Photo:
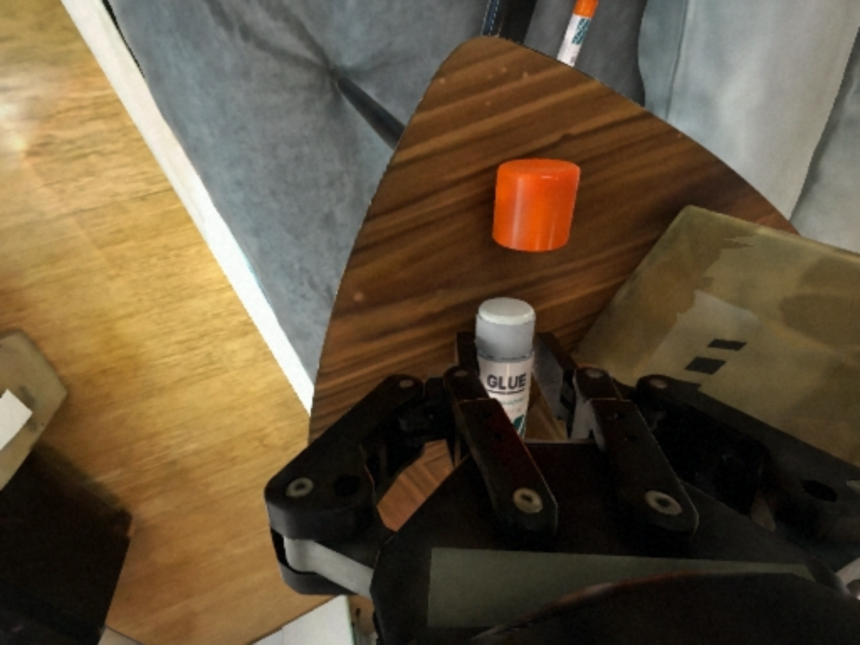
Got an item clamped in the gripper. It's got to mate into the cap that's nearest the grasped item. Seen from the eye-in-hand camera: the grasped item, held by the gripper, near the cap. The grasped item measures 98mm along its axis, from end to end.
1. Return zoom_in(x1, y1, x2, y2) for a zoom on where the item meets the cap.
zoom_in(410, 200, 640, 430)
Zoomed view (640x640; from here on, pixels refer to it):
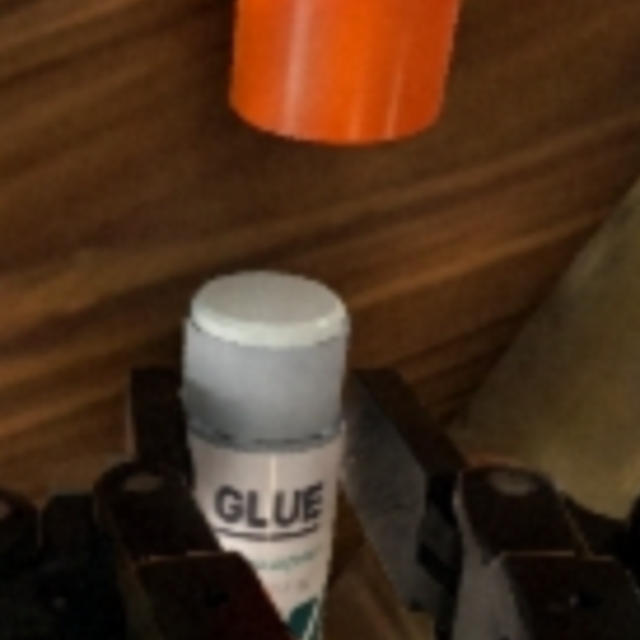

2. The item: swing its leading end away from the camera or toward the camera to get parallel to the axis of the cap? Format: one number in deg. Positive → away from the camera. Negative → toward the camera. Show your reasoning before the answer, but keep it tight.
Leading end at (268, 296)
30 mm back along its center line: (255, 465)
If it were straight, that would be at (253, 450)
The difference has a component of 16.5 px toward the camera
At about 3.84 px/mm, that's 16.5 / 3.84 = 4.3 mm
Its tail end leans asin(4.3 / 30) = 8° that way, so its leading end points away from the camera
=> -8

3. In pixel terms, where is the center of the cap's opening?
(333, 103)

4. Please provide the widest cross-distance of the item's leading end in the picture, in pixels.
151

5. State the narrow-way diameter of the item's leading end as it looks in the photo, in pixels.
57

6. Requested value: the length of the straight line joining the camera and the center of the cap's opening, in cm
14.8 cm

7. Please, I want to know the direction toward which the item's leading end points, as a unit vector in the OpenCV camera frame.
[-0.02, -0.91, -0.42]

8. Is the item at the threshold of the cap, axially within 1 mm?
No

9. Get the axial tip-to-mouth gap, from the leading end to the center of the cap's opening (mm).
30.5

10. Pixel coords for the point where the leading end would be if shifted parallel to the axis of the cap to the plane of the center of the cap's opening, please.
(286, 102)

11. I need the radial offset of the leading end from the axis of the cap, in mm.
6.2
